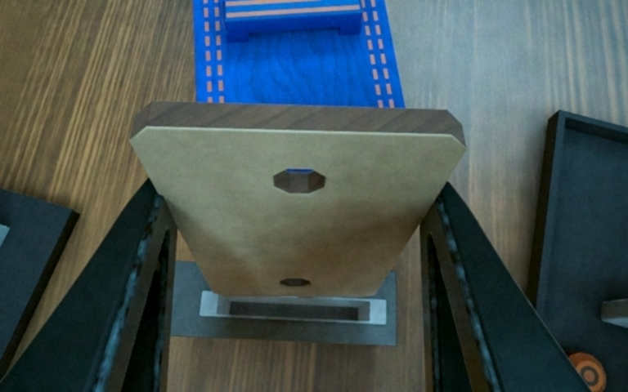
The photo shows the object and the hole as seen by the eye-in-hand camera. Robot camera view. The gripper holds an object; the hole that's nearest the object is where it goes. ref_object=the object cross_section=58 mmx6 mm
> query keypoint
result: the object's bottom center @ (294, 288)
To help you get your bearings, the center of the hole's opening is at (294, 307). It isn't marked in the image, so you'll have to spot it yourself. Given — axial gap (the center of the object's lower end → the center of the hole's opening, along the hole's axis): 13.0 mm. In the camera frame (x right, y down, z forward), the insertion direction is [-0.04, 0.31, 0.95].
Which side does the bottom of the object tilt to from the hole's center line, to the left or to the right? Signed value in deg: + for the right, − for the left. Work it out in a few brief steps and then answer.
Bottom at (294, 288)
50 mm back along its center line: (296, 237)
If it were straight, that would be at (294, 267)
The difference has a component of 1.6 px to the right
At about 3.77 px/mm, that's 1.6 / 3.77 = 0.4 mm
Its top leans asin(0.4 / 50) = 0° that way
Answer: 0

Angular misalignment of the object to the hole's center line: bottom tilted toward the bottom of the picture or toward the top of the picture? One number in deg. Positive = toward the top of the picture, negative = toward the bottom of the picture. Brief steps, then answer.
Bottom at (294, 288)
50 mm back along its center line: (296, 237)
If it were straight, that would be at (294, 267)
The difference has a component of 31.2 px toward the top of the picture
At about 3.72 px/mm, that's 31.2 / 3.72 = 8.4 mm
Its top leans asin(8.4 / 50) = 10° that way, so its bottom points toward the bottom of the picture
Answer: -10

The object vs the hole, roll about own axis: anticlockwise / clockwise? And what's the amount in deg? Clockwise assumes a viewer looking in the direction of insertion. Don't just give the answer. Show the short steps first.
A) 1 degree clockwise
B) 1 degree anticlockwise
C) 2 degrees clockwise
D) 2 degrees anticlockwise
Across its bottom, its midline runs from (222, 288) to (366, 289)
Matched to the hole, that would run from (222, 285) to (366, 292)
So it's rolled about 2° anticlockwise
Answer: D

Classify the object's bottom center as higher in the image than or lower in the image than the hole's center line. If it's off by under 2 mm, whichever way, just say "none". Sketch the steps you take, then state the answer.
Bottom at (294, 288), hole at (294, 307)
Gap along the axis ≈ 13.0 mm
Pushed straight in, it lands at (294, 292)
Its miss has a component of 15.0 px toward the top of the picture
Scale that way ≈ 2.6 px/mm
Offset = 15.0 / 2.6 = 5.8 mm
Answer: Higher

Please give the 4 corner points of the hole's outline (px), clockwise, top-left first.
(218, 293), (370, 301), (369, 321), (216, 314)

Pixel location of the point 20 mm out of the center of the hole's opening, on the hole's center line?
(294, 303)

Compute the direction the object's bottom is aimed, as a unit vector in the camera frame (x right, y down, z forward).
[-0.05, 0.46, 0.88]

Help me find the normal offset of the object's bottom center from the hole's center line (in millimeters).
5.8
